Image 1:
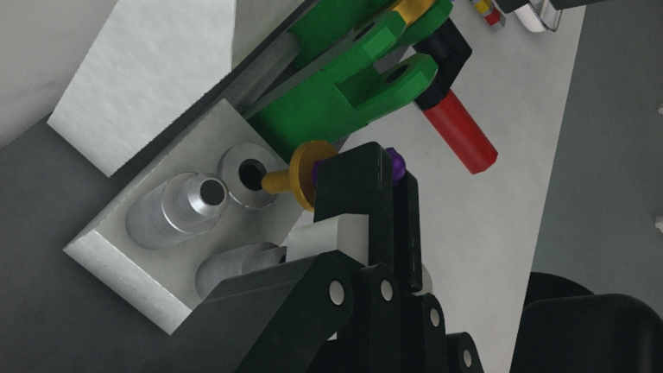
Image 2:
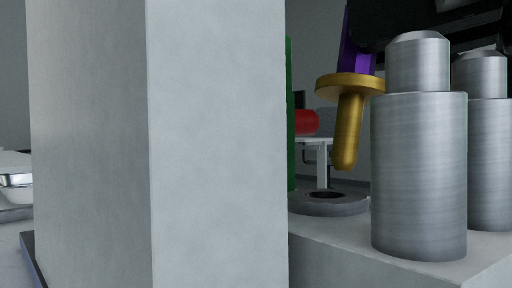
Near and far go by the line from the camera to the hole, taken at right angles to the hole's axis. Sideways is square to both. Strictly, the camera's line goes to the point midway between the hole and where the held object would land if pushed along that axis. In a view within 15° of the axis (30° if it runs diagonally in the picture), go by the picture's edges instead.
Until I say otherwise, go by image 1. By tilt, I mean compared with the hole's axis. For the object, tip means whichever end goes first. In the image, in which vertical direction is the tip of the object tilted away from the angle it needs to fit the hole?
Up
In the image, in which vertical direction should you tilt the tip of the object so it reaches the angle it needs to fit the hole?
Down
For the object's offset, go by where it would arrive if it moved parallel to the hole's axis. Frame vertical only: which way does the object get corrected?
Toward the top
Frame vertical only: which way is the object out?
Toward the bottom
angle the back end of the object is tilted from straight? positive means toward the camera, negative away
-5°
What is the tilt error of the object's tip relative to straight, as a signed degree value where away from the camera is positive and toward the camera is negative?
-5°
